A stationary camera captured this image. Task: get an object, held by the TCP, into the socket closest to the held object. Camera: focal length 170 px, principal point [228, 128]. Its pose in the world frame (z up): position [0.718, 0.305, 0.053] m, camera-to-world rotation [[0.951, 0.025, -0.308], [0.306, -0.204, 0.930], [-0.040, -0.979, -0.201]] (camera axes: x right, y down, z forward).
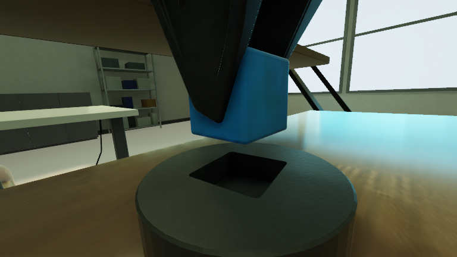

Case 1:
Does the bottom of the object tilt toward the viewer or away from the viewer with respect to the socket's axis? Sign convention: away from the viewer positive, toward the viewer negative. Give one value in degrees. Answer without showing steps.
-1
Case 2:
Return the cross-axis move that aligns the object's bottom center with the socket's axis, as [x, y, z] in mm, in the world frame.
[-0.9, 3.0, 0.0]
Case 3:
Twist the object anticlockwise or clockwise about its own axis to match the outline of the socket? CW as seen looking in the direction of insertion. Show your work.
Across its bottom, its midline runs from [216, 128] to [270, 136]
Matched to the socket, that would run from [213, 129] to [273, 135]
So it's rolled about 9° clockwise
Final answer: anticlockwise
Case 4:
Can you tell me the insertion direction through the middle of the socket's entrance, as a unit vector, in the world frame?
[0.00, 0.00, -1.00]
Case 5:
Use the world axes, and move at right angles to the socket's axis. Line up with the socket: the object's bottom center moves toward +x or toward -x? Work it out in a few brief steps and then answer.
Move to the right ≈ -0.1 mm, along [0.97, 0.25, 0.00]
Move away from the viewer ≈ 3.1 mm, along [-0.25, 0.97, 0.00]
x: -0.1 × 0.97 + 3.1 × -0.25 = -0.9 mm
Final answer: -x
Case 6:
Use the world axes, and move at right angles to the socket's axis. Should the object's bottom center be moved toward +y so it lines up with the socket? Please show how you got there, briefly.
Move to the right ≈ -0.1 mm, along [0.97, 0.25, 0.00]
Move away from the viewer ≈ 3.1 mm, along [-0.25, 0.97, 0.00]
y: -0.1 × 0.25 + 3.1 × 0.97 = 3.0 mm
Final answer: yes
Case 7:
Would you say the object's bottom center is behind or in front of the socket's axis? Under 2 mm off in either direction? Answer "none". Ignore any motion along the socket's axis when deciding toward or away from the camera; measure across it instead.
in front
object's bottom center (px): [239, 132]
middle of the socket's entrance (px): [240, 168]
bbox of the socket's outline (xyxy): [186, 151, 288, 199]
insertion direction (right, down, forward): [0.04, 0.98, 0.20]
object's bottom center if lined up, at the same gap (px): [239, 130]
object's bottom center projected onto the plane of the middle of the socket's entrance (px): [240, 171]
